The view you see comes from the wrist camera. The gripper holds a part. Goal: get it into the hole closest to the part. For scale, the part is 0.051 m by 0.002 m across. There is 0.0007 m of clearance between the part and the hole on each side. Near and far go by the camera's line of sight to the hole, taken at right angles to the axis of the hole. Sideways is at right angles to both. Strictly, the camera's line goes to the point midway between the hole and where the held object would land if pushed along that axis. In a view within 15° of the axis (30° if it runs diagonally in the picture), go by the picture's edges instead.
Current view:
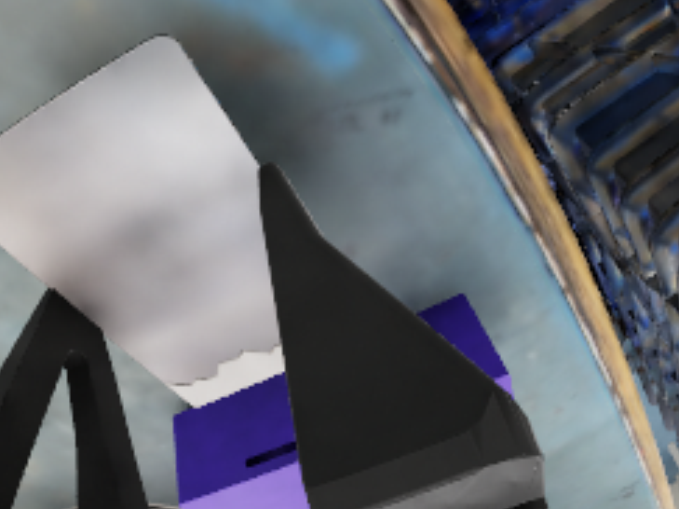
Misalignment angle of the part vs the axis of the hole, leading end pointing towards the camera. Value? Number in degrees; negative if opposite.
-6
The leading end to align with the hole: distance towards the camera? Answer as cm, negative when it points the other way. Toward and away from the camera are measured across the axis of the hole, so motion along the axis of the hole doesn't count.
-0.02
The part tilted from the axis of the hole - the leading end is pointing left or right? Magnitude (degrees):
Right, 5°
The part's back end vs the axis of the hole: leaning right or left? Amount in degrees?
Left, 5°
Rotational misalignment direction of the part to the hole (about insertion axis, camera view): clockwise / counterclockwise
clockwise
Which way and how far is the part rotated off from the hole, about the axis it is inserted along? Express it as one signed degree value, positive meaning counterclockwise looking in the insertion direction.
-2°
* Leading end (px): [276, 372]
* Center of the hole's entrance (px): [322, 434]
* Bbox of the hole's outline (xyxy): [244, 397, 405, 469]
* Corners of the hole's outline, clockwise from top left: [244, 459], [401, 397], [405, 406], [245, 469]
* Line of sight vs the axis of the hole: 37°
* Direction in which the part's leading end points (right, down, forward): [0.44, 0.54, 0.71]
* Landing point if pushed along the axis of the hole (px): [321, 436]
